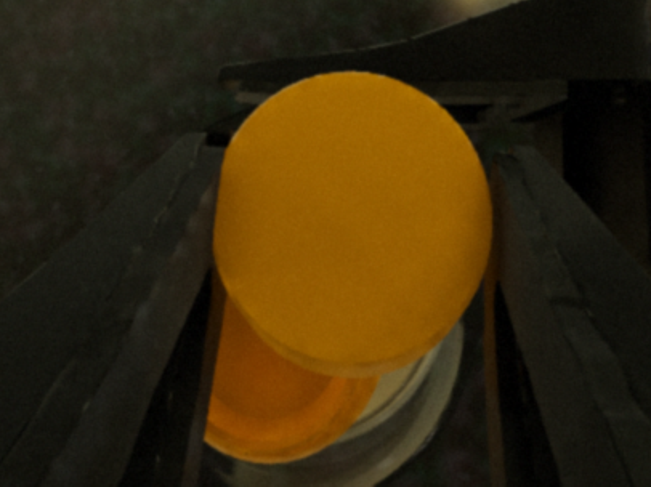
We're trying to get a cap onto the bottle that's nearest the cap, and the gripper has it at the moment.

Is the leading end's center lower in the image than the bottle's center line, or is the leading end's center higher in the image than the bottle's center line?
higher
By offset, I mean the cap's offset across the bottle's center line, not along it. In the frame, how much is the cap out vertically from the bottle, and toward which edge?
12.2 mm, toward the top edge
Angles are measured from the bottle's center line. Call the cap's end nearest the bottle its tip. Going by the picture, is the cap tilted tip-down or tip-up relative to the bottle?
tip-down
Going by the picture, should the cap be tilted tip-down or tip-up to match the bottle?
tip-up
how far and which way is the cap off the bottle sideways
10.4 mm right
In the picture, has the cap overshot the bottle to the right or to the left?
It has overshot to the right.
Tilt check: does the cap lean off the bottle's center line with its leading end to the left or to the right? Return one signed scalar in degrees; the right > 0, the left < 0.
1
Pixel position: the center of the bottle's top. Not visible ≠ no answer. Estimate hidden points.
[265, 336]
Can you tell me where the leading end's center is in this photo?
[350, 229]
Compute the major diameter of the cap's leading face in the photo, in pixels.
276 px
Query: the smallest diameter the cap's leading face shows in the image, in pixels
258 px
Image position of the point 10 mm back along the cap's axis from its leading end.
[350, 210]
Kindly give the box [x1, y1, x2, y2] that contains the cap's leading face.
[222, 102, 480, 378]
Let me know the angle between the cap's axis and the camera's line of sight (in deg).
10°
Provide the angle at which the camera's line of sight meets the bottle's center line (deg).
7°
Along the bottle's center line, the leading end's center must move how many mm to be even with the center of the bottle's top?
Unclear when looking along the axis: probably 4 to 17 mm. A look from the side would help.
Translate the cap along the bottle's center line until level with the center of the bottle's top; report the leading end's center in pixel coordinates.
[348, 229]
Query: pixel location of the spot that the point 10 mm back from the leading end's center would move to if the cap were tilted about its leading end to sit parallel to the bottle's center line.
[352, 229]
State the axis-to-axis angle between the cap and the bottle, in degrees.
10°
